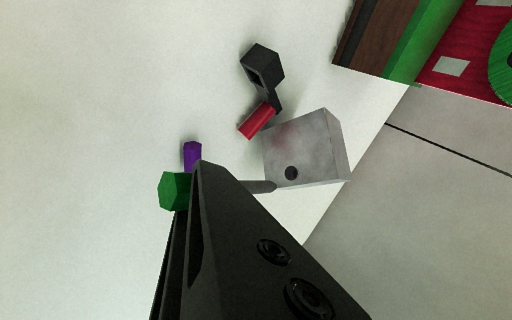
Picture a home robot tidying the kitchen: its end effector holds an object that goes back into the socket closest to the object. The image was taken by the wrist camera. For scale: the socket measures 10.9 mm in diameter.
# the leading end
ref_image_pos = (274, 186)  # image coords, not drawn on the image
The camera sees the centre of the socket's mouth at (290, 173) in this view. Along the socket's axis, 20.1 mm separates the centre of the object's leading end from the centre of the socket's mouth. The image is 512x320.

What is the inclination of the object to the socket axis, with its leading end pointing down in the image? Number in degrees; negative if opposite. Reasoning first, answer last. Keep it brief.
Leading end at (274, 186)
50 mm back along its center line: (212, 188)
If it were straight, that would be at (212, 185)
The difference has a component of 3.2 px down in the image
At about 2.23 px/mm, that's 3.2 / 2.23 = 1.4 mm
Its rear end leans asin(1.4 / 50) = 2° that way, so its leading end points up in the image
Answer: -2
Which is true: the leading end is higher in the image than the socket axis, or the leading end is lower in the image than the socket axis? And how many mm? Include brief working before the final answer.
Leading end at (274, 186), socket at (290, 173)
Gap along the axis ≈ 20.1 mm
Pushed straight in, it lands at (289, 186)
Its miss has a component of 13.7 px down in the image
Scale that way ≈ 1.37 px/mm
Offset = 13.7 / 1.37 = 10.0 mm
Answer: Lower, 10.0 mm
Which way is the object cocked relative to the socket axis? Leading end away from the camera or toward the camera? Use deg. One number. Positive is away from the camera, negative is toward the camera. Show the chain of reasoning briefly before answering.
If it were straight, the object would be seen about 34° from end-on
It's seen about 34° from end-on
Its rear end leans 34 - 34 = 0°
Answer: 0
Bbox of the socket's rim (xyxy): [284, 165, 297, 180]
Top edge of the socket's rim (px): (291, 165)
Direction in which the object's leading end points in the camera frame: [0.64, 0.08, 0.77]
